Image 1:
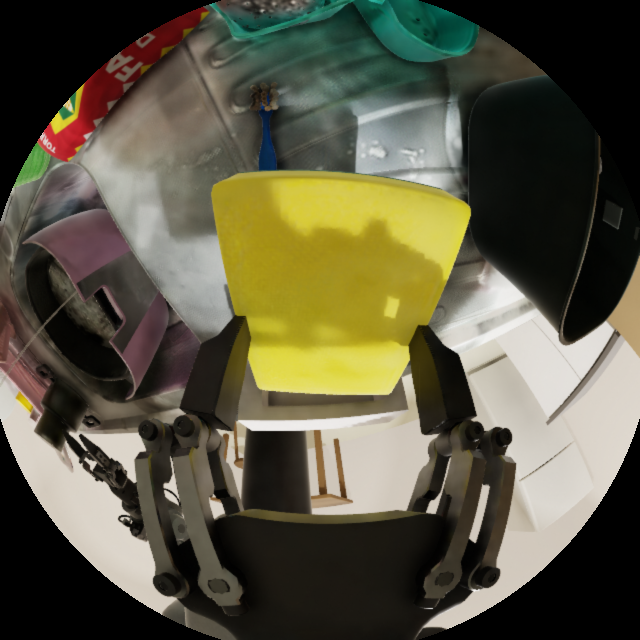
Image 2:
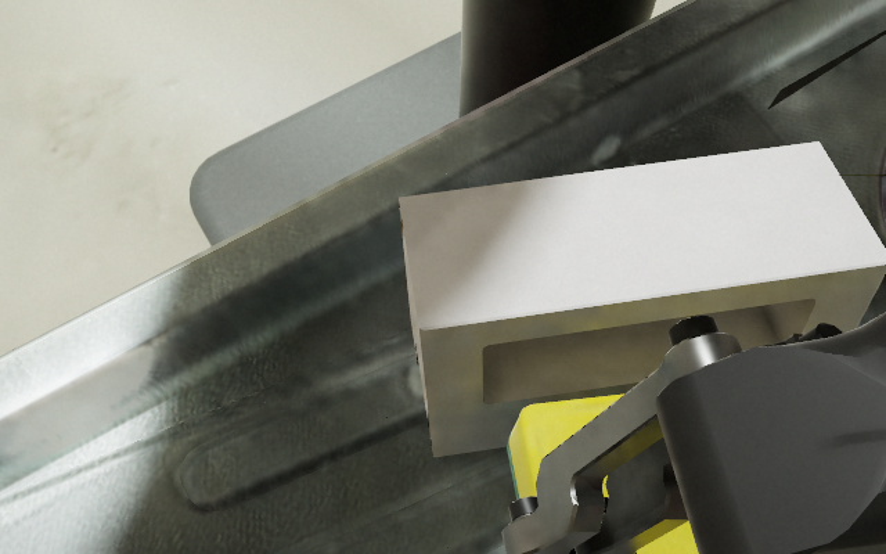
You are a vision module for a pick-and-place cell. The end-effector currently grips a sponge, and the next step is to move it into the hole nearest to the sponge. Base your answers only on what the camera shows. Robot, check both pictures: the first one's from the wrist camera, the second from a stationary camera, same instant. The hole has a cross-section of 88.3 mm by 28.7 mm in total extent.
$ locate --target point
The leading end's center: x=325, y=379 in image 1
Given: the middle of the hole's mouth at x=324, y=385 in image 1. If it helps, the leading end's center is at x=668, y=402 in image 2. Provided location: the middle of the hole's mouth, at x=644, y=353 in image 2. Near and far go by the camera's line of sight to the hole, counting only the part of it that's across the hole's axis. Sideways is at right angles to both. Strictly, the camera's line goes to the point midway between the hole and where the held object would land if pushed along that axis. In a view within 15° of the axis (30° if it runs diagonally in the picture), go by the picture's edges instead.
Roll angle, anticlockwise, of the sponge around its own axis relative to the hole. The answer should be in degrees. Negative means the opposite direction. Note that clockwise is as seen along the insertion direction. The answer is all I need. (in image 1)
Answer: -6
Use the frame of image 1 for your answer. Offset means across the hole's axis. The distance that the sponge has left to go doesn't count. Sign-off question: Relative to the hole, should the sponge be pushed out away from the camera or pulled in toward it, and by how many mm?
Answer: Out away from the camera, 1.9 mm
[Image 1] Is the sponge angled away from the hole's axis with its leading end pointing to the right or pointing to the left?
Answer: Right
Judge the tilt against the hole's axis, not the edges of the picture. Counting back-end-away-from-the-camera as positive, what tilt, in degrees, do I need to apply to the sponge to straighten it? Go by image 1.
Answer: -10 degrees
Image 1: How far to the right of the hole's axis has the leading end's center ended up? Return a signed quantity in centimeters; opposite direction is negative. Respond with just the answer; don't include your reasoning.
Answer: -0.05
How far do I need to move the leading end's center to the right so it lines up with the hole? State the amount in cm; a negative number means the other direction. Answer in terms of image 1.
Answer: +0.05
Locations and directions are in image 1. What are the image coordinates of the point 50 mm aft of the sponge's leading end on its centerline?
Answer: x=331, y=322
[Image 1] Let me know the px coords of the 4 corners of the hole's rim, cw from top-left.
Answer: x=262, y=368, x=380, y=363, x=387, y=399, x=261, y=406
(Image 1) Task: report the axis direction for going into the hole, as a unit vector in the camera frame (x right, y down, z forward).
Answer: [-0.06, 0.58, 0.81]
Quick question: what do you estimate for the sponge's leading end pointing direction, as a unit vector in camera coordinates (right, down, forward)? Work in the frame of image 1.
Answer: [-0.04, 0.72, 0.69]
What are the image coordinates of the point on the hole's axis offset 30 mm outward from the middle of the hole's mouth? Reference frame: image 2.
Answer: x=679, y=452
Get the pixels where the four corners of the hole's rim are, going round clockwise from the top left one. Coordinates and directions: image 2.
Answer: x=482, y=345, x=818, y=297, x=789, y=359, x=483, y=405
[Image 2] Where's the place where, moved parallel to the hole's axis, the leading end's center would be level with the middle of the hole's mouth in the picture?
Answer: x=649, y=349
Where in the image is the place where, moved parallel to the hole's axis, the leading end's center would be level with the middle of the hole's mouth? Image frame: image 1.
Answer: x=323, y=387
